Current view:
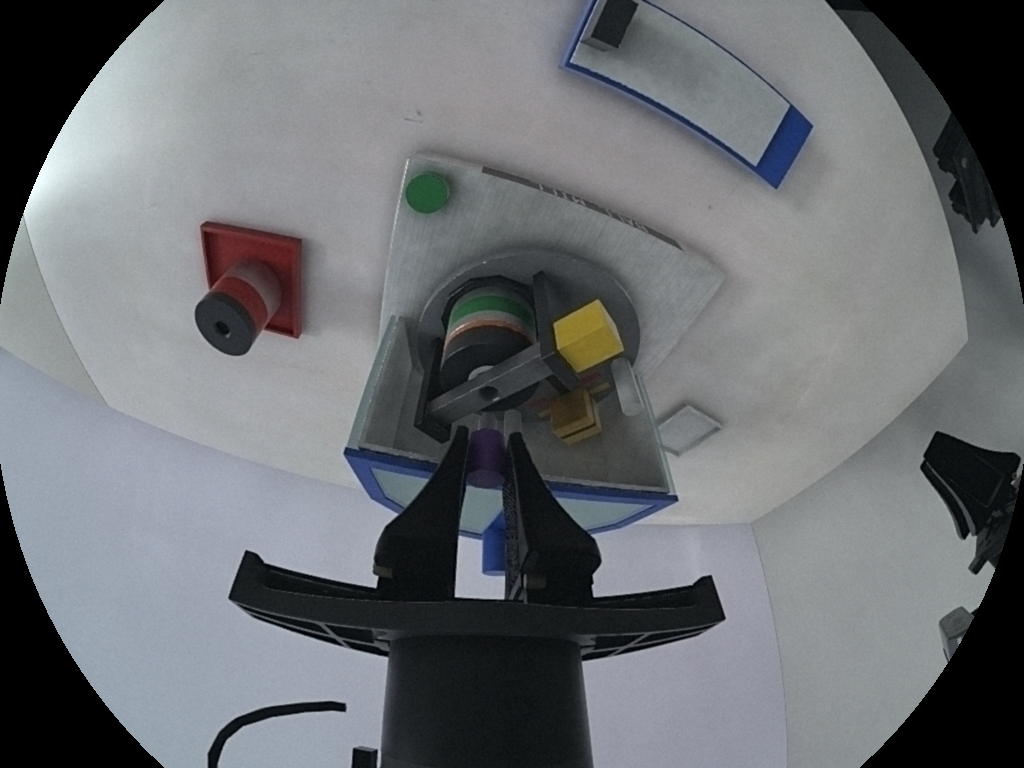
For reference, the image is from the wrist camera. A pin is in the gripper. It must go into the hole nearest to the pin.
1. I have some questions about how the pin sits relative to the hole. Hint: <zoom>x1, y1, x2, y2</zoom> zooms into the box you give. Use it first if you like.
<zoom>430, 360, 540, 470</zoom>
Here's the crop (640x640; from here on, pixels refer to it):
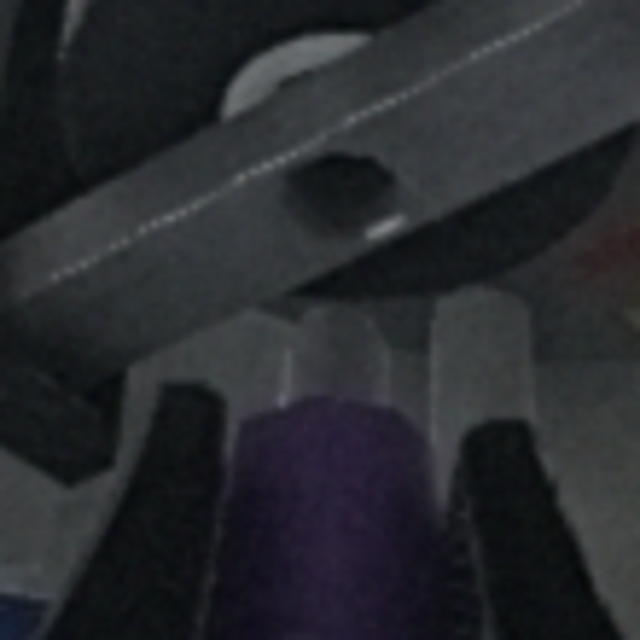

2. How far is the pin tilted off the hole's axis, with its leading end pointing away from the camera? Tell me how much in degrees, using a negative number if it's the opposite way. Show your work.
If it were straight, the pin would be seen about 53° from end-on
It's seen about 50° from end-on
Its tail end leans 53 - 50 = 3° nearer to the camera, so its leading end points further from the camera
=> 3

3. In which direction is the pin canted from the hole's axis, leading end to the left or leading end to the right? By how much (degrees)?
0°

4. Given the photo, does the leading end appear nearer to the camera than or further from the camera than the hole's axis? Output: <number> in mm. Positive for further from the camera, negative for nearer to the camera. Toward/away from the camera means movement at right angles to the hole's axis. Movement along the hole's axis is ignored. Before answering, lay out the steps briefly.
Leading end at (337, 324), hole at (344, 198)
Gap along the axis ≈ 10.3 mm
Pushed straight in, it lands at (341, 230)
Its miss has a component of 32.0 px further from the camera
Scale that way ≈ 7.5 px/mm
Offset = 32.0 / 7.5 = 4.3 mm
=> 4.3
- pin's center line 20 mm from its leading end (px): (329, 520)
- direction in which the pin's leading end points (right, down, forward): [-0.01, -0.70, 0.71]
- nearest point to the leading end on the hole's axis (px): (340, 293)
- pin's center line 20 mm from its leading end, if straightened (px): (329, 528)
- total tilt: 3°
